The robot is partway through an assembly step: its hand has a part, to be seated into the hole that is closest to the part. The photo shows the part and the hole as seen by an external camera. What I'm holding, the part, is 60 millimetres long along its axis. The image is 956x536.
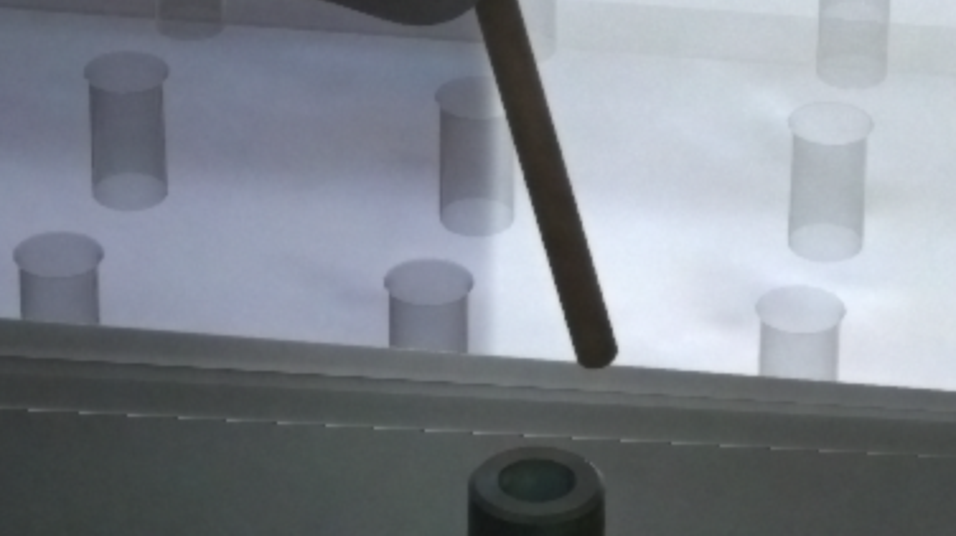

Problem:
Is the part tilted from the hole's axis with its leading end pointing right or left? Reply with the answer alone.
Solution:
right

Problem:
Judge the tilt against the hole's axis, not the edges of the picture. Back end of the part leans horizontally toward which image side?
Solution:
Left

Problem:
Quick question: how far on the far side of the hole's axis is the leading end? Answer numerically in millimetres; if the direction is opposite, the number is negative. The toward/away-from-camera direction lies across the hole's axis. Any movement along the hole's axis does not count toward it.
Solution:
+7

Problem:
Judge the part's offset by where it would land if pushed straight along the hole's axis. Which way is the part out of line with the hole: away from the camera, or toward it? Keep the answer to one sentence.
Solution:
It is out of line away from the camera.

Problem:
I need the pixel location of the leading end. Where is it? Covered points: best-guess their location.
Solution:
(598, 358)

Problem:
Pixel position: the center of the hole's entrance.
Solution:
(536, 480)

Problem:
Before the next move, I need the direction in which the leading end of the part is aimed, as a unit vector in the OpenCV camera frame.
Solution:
[0.21, 0.83, 0.53]

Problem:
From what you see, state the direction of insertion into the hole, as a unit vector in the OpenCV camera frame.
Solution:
[-0.05, 0.85, 0.53]

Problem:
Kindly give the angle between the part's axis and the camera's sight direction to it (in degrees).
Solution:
58.8

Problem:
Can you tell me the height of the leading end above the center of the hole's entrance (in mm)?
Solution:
4

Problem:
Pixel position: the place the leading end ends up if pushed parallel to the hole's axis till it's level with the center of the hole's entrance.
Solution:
(597, 418)
